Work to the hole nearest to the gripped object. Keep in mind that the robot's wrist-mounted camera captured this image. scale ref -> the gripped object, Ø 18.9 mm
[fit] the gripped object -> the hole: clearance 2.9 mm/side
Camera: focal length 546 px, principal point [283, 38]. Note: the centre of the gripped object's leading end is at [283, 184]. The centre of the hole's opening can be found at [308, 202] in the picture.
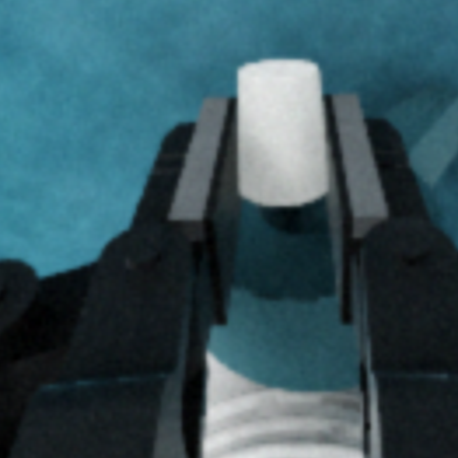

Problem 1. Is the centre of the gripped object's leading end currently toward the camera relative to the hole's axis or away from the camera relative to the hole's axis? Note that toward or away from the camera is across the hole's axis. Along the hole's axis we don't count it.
toward
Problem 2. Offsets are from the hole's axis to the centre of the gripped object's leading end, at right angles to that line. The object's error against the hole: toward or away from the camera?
Toward
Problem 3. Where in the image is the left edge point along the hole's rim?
[256, 204]
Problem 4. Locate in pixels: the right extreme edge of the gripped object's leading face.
[330, 182]
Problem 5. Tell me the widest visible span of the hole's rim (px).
104 px
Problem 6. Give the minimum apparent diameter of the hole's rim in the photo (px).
60 px
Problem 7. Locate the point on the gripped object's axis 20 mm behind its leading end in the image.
[279, 90]
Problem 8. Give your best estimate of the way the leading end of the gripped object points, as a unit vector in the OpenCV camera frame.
[0.05, 0.98, 0.19]
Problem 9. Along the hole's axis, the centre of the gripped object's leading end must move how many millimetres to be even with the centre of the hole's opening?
15.1 mm
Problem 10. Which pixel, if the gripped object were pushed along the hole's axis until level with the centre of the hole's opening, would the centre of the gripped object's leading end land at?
[287, 246]
